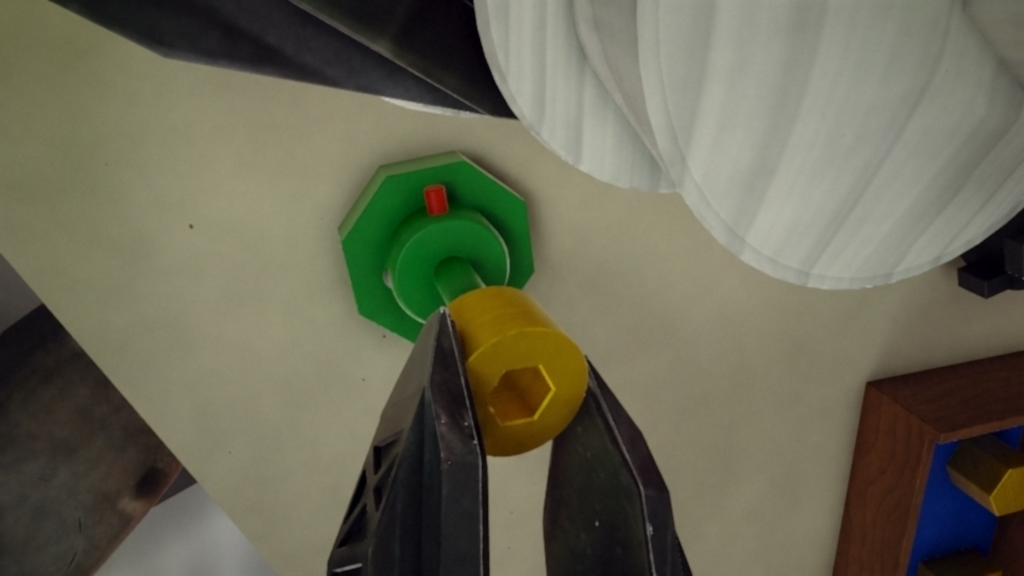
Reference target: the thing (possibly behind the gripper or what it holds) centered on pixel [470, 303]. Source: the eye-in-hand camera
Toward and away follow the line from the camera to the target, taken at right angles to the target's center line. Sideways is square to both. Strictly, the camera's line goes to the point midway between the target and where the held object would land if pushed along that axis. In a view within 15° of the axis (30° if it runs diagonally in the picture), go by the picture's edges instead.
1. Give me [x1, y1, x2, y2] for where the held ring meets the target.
[420, 240, 620, 440]
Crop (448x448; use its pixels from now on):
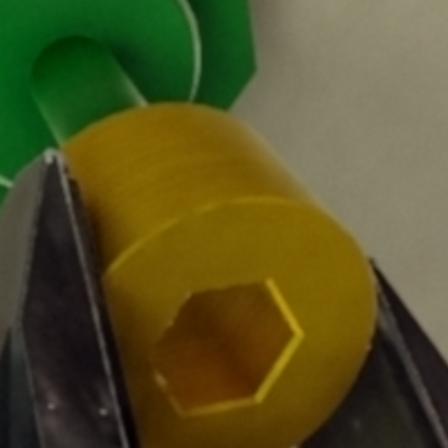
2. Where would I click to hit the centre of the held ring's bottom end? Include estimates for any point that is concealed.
x=148, y=241
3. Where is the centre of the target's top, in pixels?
x=113, y=141
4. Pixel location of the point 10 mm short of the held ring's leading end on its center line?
x=192, y=301
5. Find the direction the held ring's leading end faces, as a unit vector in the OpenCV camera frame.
[-0.37, -0.42, 0.83]
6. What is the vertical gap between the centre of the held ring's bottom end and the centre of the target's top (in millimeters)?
17 mm
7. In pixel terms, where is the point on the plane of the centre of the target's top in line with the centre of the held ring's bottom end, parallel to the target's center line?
x=103, y=163
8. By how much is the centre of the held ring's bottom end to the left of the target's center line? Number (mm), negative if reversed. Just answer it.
2
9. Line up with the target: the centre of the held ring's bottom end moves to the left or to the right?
Right
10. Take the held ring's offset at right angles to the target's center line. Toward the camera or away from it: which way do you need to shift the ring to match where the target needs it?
Toward
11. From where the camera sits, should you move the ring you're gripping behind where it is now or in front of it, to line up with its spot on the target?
In front
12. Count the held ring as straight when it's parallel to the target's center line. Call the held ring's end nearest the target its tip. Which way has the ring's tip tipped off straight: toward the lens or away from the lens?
Toward the lens, by 6°.
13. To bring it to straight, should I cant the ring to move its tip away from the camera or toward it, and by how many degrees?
Tip away from the camera, 6°
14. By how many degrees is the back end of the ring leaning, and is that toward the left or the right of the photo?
3°, toward the right.
